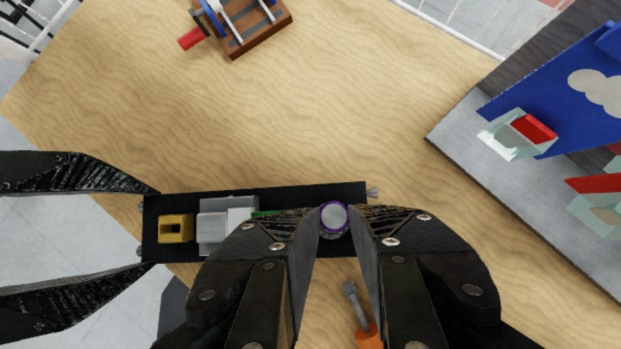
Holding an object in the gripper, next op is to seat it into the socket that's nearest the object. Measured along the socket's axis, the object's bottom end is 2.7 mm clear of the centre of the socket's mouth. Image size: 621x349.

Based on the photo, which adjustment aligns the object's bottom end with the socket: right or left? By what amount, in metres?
0.0021 m left
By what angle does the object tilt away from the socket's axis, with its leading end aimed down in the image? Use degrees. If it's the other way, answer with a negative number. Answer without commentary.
11
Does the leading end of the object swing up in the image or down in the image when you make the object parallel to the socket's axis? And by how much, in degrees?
11° up
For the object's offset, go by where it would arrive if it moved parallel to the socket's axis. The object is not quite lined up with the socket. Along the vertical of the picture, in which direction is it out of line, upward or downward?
Upward
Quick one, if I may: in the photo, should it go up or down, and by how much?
Down, 1.5 mm
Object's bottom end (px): [334, 218]
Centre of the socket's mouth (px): [331, 220]
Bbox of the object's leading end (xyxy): [319, 203, 349, 233]
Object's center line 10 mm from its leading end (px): [333, 216]
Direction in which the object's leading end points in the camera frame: [0.12, 0.30, 0.94]
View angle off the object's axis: 8°
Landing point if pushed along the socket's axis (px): [334, 218]
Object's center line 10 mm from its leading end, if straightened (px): [334, 219]
